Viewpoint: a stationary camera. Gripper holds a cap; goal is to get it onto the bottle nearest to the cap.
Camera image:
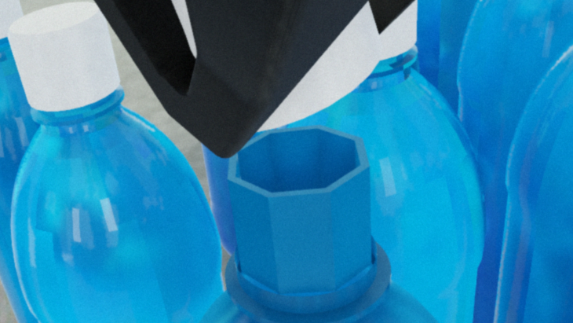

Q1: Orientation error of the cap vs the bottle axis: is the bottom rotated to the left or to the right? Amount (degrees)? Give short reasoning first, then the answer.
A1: Bottom at (286, 77)
10 mm back along its center line: (264, 23)
If it were straight, that would be at (281, 18)
The difference has a component of 17.1 px to the left
At about 6.56 px/mm, that's 17.1 / 6.56 = 2.6 mm
Its rear end leans asin(2.6 / 10) = 15° that way, so its bottom points to the right
Answer: Right, 15°
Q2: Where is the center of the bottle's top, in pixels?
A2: (295, 158)
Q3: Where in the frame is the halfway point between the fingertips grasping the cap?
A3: (272, 75)
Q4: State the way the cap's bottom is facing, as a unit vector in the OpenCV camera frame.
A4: [0.44, 0.75, 0.49]
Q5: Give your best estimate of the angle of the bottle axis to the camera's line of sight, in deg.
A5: 60°
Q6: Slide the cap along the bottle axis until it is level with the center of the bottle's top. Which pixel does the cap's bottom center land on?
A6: (293, 158)
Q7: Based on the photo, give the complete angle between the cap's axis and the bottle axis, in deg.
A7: 15°
